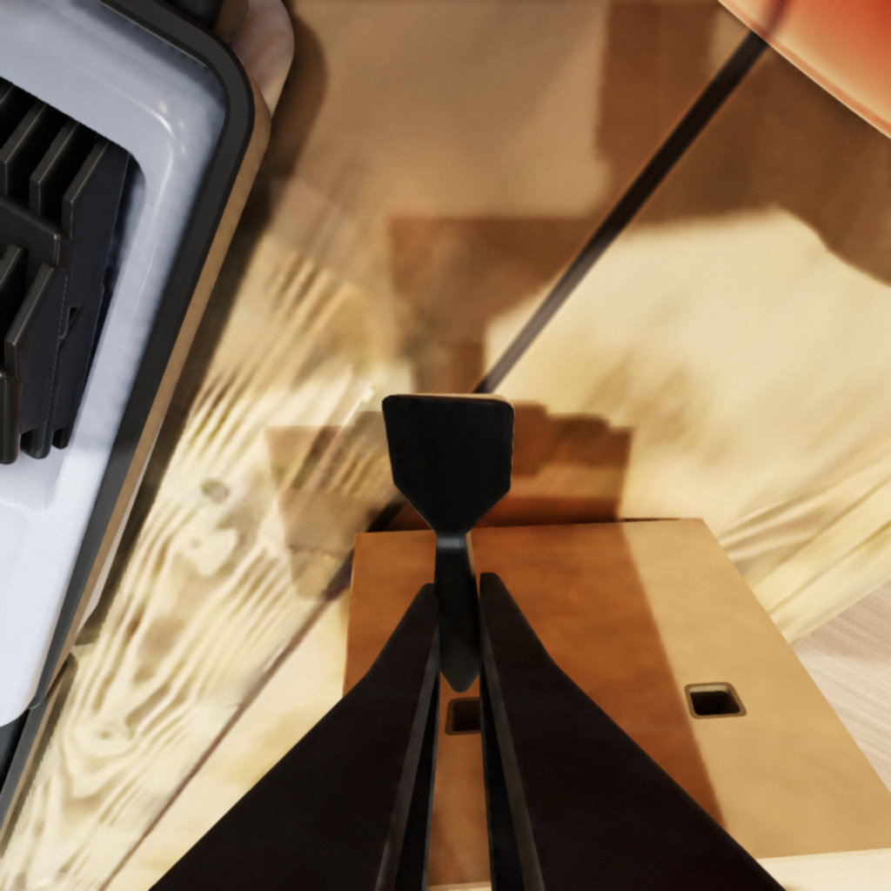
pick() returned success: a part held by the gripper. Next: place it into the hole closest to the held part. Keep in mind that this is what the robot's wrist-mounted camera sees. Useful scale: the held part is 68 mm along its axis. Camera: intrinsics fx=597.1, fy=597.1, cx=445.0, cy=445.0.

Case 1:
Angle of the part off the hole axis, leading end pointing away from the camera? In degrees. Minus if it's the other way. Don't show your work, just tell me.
0.7

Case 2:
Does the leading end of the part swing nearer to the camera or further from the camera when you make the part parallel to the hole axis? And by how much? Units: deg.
nearer, 0.7°

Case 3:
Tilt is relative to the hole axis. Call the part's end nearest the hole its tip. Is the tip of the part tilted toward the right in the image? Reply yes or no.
yes

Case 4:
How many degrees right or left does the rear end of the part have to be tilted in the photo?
3.2° right.

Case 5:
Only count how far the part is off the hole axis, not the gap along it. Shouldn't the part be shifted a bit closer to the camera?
No

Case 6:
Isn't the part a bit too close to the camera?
Yes

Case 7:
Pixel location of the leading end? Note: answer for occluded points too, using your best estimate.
(462, 685)

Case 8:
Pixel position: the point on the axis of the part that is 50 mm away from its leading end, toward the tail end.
(453, 486)

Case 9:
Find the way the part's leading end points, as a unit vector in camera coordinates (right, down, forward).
[0.05, 0.84, 0.54]

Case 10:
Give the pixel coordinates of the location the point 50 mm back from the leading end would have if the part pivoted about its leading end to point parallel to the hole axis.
(471, 484)

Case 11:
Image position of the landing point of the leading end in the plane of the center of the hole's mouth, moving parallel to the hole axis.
(460, 732)

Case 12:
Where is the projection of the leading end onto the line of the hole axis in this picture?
(476, 668)
